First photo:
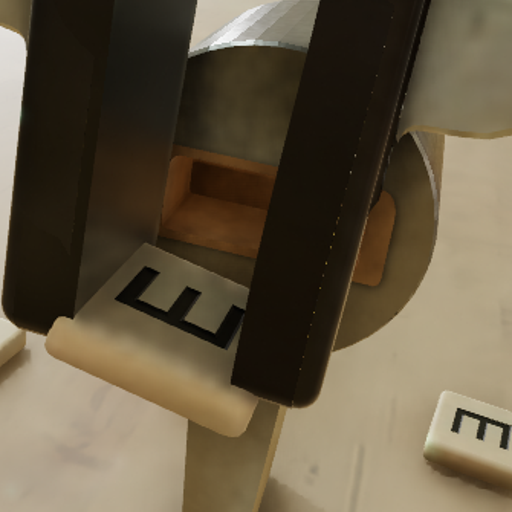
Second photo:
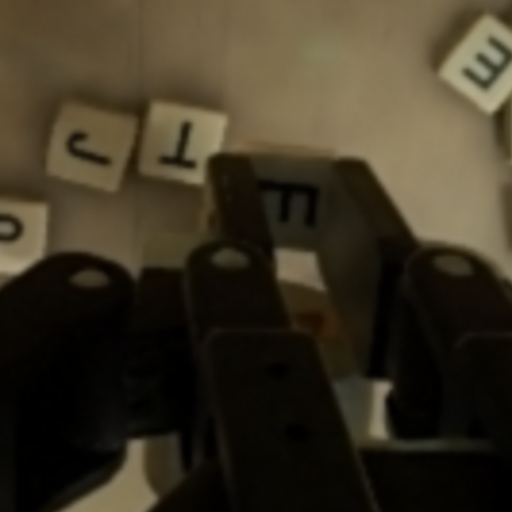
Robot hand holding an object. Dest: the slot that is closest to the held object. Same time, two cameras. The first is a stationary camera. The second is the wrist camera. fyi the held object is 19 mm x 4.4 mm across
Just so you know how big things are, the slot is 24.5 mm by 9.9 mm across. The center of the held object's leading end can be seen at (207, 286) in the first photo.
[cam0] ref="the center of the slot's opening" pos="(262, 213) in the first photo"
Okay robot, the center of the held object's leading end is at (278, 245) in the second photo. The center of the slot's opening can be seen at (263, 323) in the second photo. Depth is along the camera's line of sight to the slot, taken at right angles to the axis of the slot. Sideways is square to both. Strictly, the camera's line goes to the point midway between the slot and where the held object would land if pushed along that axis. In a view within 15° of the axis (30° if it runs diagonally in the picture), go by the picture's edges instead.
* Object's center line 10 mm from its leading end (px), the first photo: (178, 329)
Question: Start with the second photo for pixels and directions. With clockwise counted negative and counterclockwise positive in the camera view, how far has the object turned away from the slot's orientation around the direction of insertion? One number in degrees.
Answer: -12°
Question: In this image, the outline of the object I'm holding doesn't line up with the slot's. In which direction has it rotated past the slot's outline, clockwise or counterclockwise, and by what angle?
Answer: Clockwise, 12°.
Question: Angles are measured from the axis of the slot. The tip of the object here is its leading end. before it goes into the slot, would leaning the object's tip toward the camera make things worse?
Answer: no
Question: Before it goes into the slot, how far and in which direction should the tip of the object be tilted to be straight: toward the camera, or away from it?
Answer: 4° toward the camera
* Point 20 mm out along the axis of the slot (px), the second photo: (270, 219)
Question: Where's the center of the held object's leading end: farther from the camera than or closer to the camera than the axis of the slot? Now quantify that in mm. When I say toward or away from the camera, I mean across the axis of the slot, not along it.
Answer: 3.6 mm farther
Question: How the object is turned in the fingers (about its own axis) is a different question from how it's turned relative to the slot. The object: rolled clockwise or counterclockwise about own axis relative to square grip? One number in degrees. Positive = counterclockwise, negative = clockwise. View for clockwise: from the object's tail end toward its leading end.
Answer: -9
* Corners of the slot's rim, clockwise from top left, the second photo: (193, 310), (323, 311), (336, 337), (199, 336)
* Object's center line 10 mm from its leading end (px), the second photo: (283, 195)
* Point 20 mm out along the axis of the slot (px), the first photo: (216, 294)
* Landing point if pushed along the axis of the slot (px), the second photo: (272, 315)
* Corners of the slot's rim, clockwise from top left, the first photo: (168, 152), (372, 198), (356, 272), (160, 227)
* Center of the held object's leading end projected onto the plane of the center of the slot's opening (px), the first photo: (240, 231)
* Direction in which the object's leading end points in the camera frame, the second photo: [-0.05, 0.96, 0.27]
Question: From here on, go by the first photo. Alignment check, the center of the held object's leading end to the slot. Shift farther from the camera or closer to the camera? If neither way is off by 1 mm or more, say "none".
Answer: Closer
